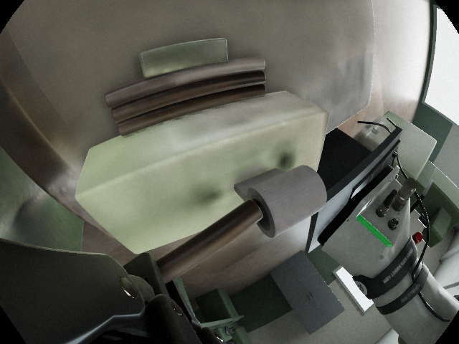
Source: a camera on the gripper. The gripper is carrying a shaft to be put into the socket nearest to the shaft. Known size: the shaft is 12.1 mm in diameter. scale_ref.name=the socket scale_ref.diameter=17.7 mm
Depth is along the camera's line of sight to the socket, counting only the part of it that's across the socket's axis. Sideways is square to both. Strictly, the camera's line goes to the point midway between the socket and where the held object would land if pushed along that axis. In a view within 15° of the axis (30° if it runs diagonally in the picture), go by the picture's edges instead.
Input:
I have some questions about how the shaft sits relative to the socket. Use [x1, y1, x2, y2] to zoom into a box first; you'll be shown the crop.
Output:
[160, 170, 300, 310]
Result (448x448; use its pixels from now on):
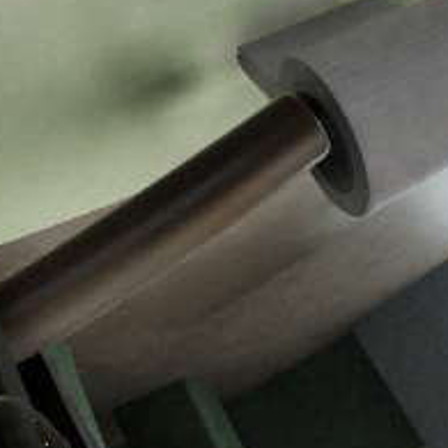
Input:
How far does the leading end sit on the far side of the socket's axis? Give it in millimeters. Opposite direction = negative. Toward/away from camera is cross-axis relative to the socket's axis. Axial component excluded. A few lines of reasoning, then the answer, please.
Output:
Leading end at (307, 122), socket at (320, 138)
Gap along the axis ≈ 3.2 mm
Pushed straight in, it lands at (324, 114)
Its miss has a component of 14.4 px toward the camera
Scale that way ≈ 2.02 px/mm
Offset = 14.4 / 2.02 = 7.1 mm
So: -7.1
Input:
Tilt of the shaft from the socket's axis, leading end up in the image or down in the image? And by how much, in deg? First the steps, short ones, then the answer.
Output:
Leading end at (307, 122)
50 mm back along its center line: (37, 306)
If it were straight, that would be at (4, 244)
The difference has a component of 69.2 px down in the image
At about 6.72 px/mm, that's 69.2 / 6.72 = 10.3 mm
Its tail end leans asin(10.3 / 50) = 12° that way, so its leading end points up in the image
So: up, 12°
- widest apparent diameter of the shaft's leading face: 76 px
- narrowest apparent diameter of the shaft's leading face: 24 px
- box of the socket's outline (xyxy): [294, 90, 348, 185]
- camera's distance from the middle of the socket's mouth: 10.1 cm
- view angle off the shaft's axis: 72°
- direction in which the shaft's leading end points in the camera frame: [0.80, -0.51, 0.30]
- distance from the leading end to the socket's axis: 7.9 mm
